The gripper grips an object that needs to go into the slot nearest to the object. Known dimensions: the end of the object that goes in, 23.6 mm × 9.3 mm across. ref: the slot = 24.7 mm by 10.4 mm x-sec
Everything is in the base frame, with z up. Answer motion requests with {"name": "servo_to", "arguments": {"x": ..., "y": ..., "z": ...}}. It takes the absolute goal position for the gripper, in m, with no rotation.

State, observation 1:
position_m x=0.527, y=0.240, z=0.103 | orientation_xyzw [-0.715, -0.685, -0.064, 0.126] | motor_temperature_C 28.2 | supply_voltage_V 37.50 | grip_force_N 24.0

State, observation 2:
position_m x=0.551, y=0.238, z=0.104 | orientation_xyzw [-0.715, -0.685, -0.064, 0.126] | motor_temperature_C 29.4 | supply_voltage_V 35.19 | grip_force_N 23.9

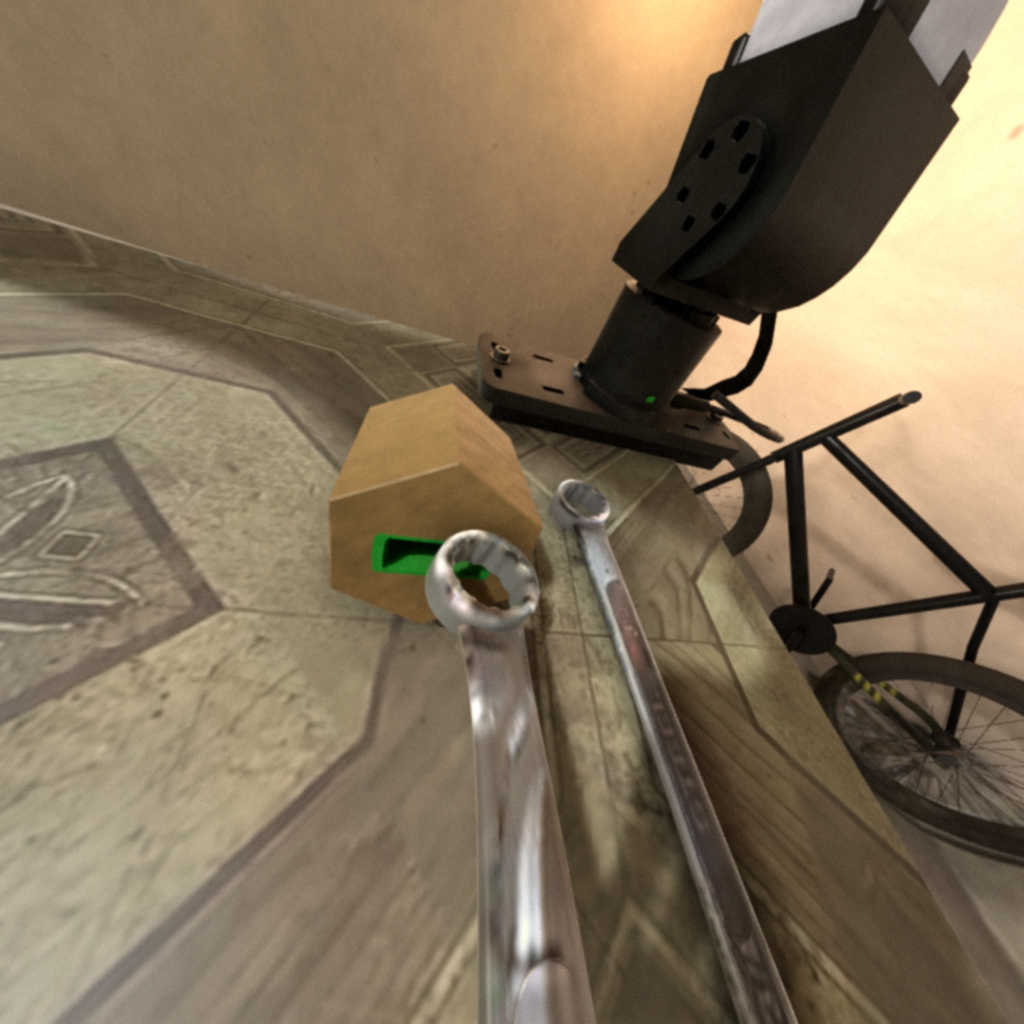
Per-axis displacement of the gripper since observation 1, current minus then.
x=0.024, y=-0.002, z=0.001
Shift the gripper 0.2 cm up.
{"name": "servo_to", "arguments": {"x": 0.551, "y": 0.238, "z": 0.106}}
